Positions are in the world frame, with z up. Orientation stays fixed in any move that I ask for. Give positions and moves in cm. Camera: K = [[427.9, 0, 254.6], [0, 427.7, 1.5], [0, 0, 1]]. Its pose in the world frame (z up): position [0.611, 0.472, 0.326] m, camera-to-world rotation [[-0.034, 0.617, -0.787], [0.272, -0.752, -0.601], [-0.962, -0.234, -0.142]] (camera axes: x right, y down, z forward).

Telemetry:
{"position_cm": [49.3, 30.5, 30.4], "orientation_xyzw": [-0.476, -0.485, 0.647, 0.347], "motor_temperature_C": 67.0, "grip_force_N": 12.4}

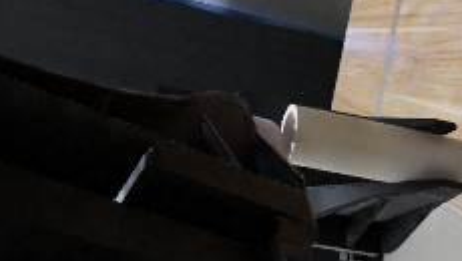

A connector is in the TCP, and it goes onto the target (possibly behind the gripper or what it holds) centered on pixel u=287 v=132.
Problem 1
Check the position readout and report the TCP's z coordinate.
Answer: 30.4
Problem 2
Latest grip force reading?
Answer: 12.4 N
